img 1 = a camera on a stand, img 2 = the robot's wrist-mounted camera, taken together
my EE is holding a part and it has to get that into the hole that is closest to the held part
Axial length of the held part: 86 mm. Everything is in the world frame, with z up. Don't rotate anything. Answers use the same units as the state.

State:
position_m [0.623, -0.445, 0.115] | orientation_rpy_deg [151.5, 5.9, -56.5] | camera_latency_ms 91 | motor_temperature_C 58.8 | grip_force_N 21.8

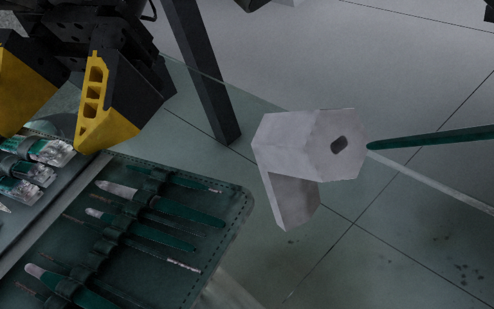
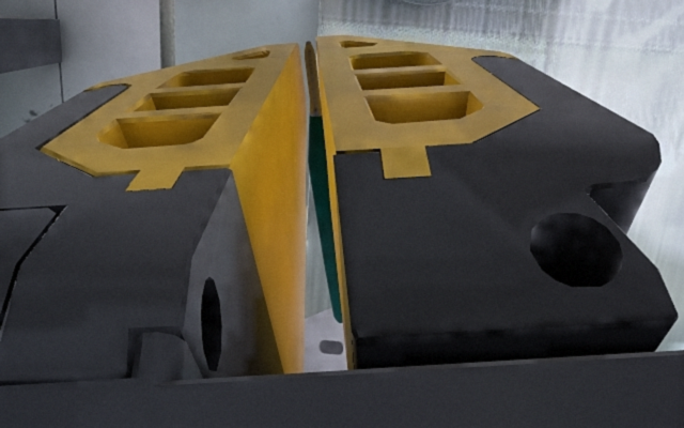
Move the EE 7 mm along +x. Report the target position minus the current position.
[0.007, 0.000, 0.000]
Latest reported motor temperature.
58.8 C
